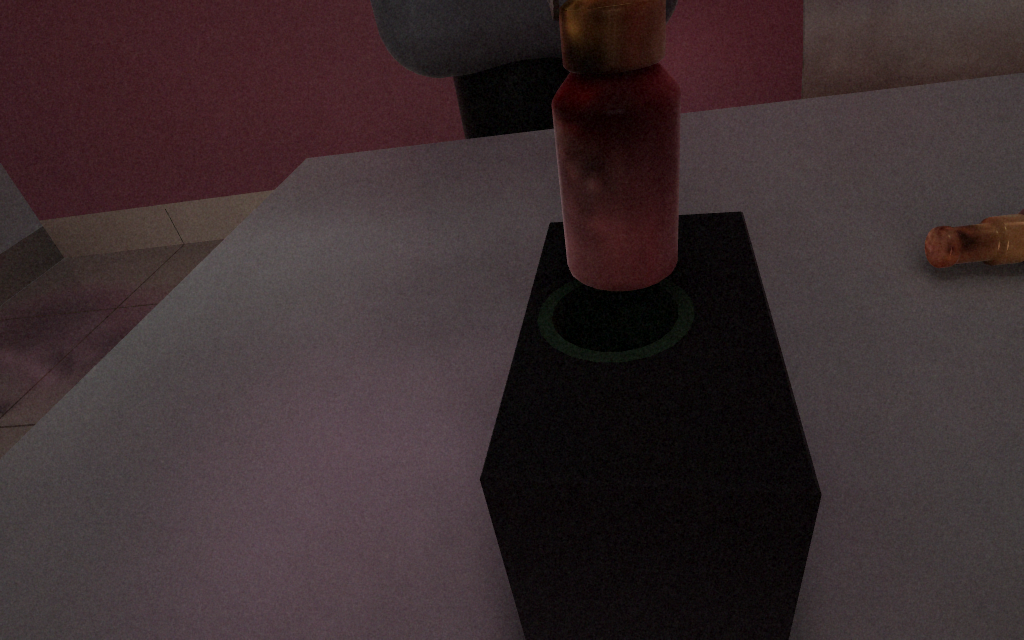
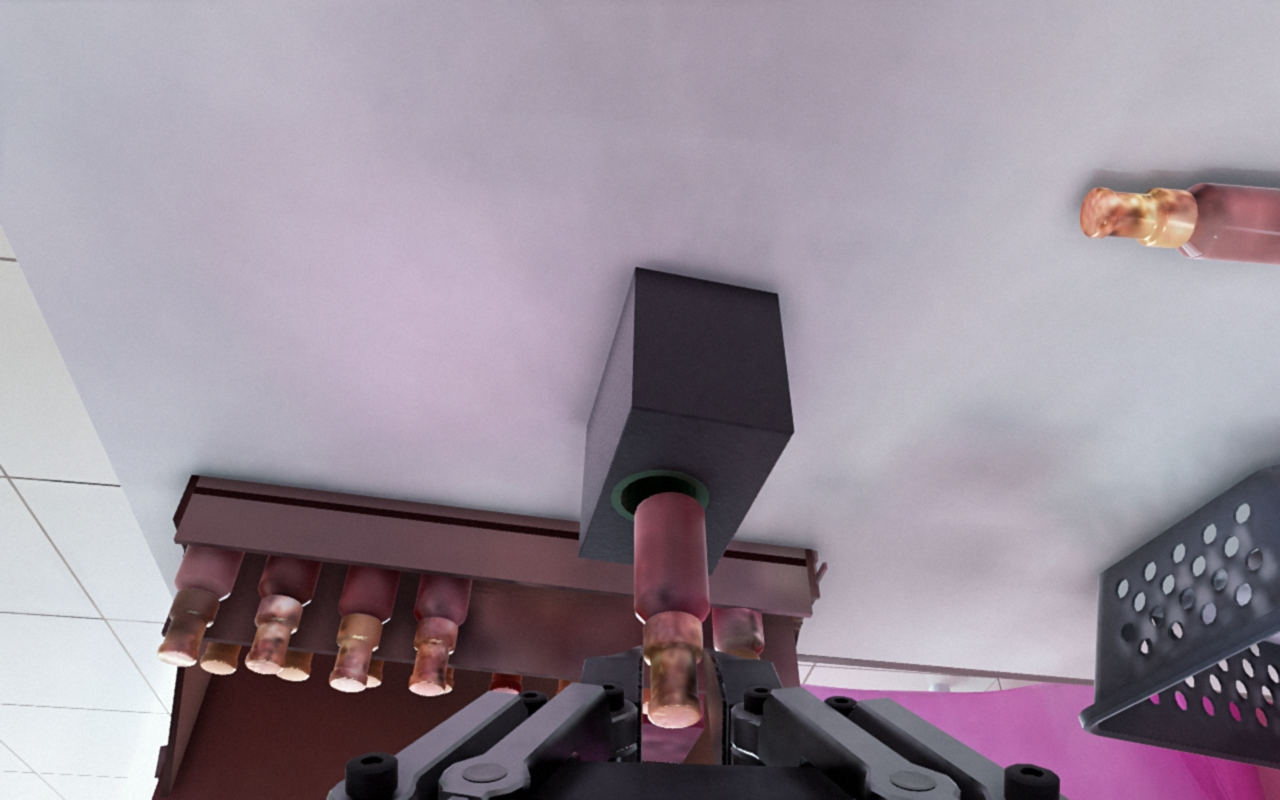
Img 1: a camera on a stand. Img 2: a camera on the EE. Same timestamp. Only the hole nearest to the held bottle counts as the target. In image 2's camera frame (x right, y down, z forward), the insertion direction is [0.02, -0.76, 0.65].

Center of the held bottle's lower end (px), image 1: (622, 269)
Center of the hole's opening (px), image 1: (614, 312)
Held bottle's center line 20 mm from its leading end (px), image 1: (617, 159)
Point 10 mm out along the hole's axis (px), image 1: (610, 263)
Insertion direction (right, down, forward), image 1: [0.15, 0.80, 0.58]
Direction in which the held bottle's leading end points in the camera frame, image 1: [0.14, 0.82, 0.55]
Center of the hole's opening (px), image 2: (660, 499)
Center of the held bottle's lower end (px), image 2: (669, 509)
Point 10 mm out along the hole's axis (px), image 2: (660, 529)
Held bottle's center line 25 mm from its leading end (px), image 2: (672, 591)
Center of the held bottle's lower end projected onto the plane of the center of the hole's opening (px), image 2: (669, 491)
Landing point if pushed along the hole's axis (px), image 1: (623, 297)
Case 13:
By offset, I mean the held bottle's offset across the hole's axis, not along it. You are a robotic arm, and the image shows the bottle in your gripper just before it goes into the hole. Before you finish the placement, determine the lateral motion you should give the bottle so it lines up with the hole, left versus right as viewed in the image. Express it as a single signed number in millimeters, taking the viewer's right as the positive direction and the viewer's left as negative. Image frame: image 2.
-3 mm
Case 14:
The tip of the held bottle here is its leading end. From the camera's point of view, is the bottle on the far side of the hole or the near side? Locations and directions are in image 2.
The near side
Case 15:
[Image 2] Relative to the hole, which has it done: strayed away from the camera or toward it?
toward
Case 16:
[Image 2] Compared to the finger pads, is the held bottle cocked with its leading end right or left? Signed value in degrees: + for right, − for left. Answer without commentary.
-1.2
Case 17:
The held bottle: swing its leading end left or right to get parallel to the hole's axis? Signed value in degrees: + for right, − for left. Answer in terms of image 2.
1.2
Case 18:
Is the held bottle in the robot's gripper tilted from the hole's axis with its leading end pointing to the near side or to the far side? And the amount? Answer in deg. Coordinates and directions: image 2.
1.5° to the far side
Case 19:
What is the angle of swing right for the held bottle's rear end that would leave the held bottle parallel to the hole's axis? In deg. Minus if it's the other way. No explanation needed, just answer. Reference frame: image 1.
-0.9
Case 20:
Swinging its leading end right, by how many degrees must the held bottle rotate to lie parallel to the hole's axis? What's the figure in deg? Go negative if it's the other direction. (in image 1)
0.9
